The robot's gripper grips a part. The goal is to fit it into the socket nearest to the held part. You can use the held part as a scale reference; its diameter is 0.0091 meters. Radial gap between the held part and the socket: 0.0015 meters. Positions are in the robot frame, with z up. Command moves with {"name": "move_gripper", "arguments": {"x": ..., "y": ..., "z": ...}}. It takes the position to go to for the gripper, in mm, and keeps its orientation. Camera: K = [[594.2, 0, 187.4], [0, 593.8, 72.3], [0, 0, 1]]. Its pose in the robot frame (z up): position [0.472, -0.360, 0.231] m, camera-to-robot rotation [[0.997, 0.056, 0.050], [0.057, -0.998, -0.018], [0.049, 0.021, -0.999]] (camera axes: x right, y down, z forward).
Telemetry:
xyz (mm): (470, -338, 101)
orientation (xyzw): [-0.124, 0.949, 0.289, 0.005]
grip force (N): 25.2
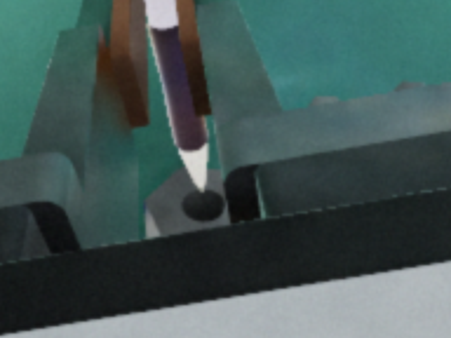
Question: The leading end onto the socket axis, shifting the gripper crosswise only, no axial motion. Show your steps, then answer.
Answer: Now at (470, -338, 101)
Move by (0, -2, 3)
x: 470 + 0 = 470
y: -338 - 2 = -340
z: 101 + 3 = 104
So: {"name": "move_gripper", "arguments": {"x": 470, "y": -340, "z": 104}}
